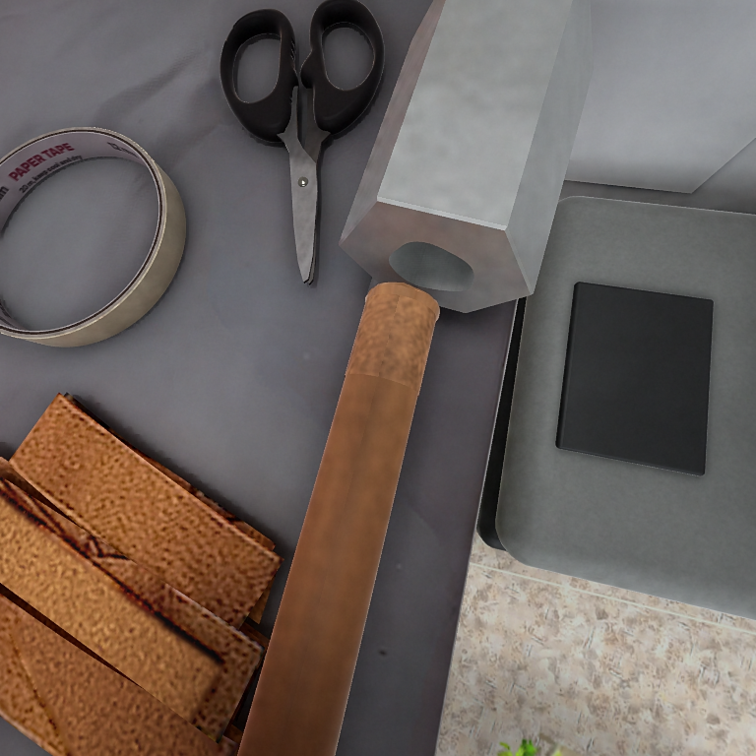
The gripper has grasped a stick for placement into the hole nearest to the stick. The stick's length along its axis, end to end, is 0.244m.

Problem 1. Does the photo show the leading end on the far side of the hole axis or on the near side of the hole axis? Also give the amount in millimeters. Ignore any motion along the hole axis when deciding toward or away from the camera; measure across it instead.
7.8 mm to the far side

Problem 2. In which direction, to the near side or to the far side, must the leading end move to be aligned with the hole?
near side

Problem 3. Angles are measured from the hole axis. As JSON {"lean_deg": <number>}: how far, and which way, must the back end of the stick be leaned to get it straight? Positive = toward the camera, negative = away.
{"lean_deg": -5}

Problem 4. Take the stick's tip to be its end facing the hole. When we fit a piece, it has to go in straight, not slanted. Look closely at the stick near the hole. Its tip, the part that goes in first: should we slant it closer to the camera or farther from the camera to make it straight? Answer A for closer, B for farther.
A

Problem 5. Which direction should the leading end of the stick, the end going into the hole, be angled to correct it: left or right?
right

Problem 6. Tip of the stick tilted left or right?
Left

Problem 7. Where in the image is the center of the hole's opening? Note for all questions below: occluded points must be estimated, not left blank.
(431, 269)

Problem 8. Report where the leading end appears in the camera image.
(403, 300)

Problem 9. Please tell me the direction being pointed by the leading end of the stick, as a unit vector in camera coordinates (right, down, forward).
[0.25, -0.94, 0.23]

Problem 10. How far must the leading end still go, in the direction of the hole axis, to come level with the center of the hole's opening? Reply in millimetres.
6.0 mm

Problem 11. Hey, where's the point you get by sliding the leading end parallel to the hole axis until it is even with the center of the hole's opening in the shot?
(410, 278)

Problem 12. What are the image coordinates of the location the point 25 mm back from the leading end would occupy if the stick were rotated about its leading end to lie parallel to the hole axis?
(372, 394)
